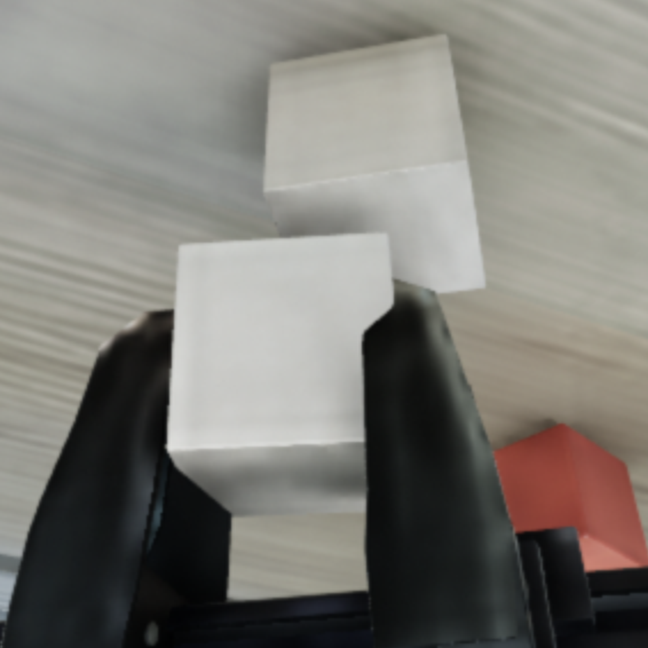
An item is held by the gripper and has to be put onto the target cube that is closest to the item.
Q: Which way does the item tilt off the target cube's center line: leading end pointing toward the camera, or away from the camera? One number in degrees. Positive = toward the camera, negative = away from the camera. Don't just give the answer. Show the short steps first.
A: If it were straight, the item would be seen about 53° from end-on
It's seen about 62° from end-on
Its rear end leans 62 - 53 = 9° away from the camera, so its leading end points toward the camera
Answer: 9

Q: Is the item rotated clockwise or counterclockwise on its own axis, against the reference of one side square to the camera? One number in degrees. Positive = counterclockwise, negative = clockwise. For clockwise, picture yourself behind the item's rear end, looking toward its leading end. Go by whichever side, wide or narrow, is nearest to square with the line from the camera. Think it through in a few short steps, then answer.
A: Across its leading end, its midline runs from (195, 292) to (387, 281)
Square to the camera, that would run from (194, 289) to (387, 285)
So it's rolled about 4° counterclockwise
Answer: 4

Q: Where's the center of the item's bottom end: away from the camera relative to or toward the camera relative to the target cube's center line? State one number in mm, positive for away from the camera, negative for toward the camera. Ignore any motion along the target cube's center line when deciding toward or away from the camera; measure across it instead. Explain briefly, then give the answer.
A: Leading end at (290, 287), target cube at (380, 242)
Gap along the axis ≈ 4.5 mm
Pushed straight on, it lands at (291, 263)
Its miss has a component of 18.8 px away from the camera
Scale that way ≈ 4.29 px/mm
Offset = 18.8 / 4.29 = 4.4 mm
Answer: 4.4

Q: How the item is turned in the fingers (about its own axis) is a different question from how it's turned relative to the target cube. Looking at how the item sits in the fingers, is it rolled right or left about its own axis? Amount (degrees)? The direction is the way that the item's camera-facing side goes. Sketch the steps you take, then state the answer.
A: Across its leading end, its midline runs from (195, 292) to (387, 281)
Square in the fingers, that would run from (200, 302) to (385, 271)
So it's rolled about 12° right
Answer: Right, 12°

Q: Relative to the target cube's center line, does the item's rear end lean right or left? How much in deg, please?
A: Right, 2°

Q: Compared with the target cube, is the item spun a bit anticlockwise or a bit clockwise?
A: clockwise

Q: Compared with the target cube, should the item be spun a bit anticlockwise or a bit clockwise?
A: anticlockwise

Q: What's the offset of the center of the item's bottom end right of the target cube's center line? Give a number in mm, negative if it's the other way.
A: -13.3

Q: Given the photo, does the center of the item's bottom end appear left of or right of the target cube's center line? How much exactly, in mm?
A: Left, 13.3 mm

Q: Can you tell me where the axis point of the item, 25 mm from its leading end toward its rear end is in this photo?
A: (294, 456)

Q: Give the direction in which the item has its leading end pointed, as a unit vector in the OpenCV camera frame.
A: [-0.02, -0.80, 0.60]

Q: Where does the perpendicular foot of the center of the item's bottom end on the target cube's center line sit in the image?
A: (381, 267)

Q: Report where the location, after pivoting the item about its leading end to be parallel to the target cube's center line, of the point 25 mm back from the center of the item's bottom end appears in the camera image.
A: (287, 443)

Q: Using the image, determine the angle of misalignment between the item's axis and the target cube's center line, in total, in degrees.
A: 9°
